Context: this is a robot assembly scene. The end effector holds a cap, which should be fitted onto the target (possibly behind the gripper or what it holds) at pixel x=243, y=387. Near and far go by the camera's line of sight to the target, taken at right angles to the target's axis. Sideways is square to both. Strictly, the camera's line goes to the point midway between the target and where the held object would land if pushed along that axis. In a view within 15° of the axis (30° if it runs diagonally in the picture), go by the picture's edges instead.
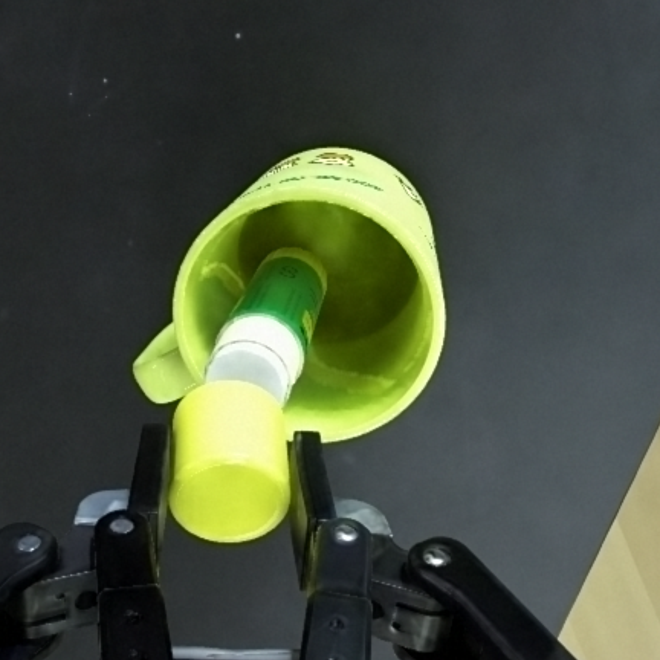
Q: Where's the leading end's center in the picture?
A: (228, 424)
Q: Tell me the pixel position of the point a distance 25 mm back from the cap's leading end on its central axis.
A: (229, 489)
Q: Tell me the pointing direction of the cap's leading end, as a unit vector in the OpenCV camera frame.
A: [-0.01, -0.55, 0.84]
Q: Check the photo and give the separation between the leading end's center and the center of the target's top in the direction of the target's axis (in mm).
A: 20.1 mm
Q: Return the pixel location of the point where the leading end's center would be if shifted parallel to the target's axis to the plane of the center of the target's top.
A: (242, 393)
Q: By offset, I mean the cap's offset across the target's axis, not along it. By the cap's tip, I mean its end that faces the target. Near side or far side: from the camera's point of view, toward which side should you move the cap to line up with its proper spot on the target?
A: Near side
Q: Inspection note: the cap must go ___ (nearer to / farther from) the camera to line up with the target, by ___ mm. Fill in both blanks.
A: Nearer to, 1.8 mm
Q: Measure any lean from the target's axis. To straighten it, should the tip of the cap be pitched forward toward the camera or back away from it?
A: The tip should be pitched back away from the camera.
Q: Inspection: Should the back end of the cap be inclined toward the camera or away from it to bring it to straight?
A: The back end should be inclined 7.9° toward the camera.
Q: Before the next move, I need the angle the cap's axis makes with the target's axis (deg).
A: 17.7 deg
